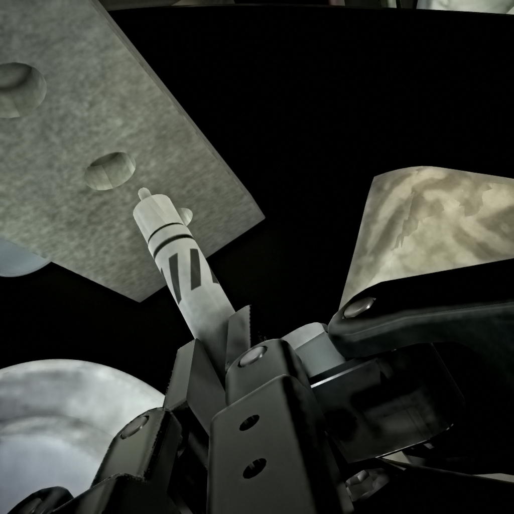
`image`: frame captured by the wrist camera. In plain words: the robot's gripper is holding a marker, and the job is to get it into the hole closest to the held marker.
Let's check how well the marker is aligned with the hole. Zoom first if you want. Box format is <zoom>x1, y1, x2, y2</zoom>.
<zoom>0, 40, 290, 330</zoom>
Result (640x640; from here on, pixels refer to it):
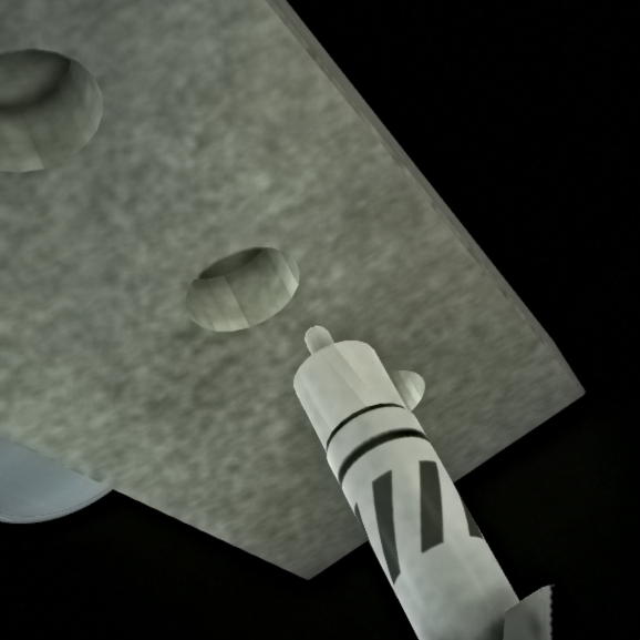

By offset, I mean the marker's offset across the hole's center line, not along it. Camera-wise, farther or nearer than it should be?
Nearer

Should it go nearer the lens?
No

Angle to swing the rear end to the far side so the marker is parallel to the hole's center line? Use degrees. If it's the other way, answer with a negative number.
1.9

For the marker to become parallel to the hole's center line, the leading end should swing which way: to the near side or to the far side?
near side

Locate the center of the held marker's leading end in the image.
(313, 329)

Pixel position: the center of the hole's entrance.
(243, 290)

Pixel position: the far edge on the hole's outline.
(261, 322)

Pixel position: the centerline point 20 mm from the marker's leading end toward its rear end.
(376, 448)

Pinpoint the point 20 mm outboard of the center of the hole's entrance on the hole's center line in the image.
(300, 402)

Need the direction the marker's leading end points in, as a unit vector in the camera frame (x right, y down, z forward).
[-0.47, -0.76, 0.44]

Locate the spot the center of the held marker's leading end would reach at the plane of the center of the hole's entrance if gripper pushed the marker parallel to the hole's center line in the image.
(271, 250)
